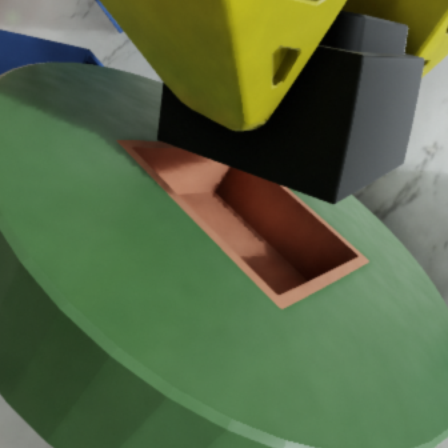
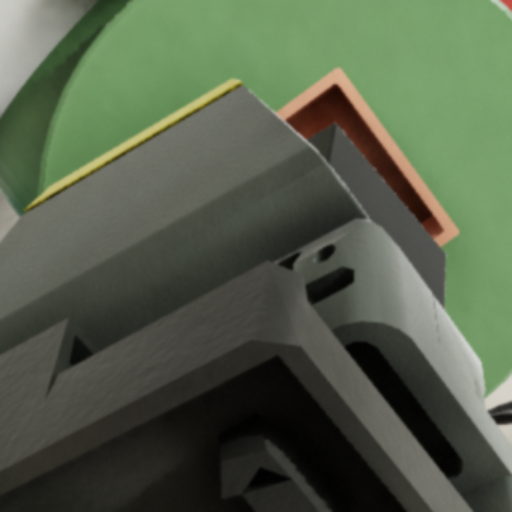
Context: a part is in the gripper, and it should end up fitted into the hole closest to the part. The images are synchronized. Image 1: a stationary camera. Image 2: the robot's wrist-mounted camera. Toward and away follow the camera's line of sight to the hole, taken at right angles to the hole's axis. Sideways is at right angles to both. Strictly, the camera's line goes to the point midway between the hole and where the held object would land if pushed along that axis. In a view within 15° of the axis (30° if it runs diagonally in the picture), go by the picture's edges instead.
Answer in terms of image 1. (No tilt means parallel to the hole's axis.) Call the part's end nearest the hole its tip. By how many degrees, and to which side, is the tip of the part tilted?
22° to the right
